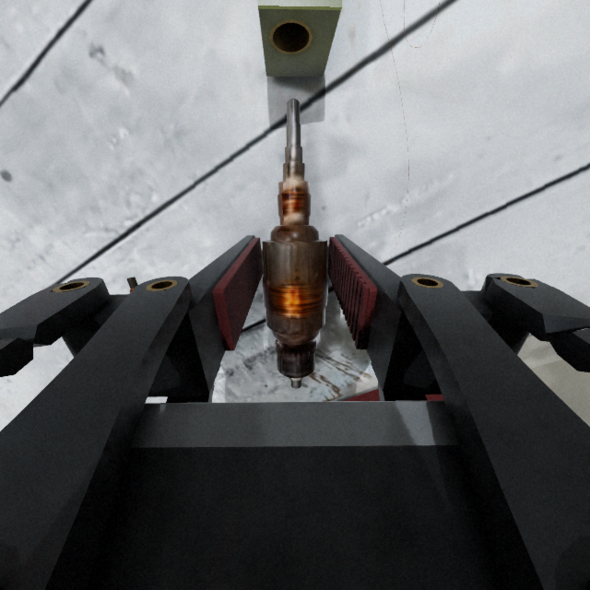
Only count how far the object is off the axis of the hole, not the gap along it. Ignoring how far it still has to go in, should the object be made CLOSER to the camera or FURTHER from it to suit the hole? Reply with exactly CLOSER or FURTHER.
CLOSER
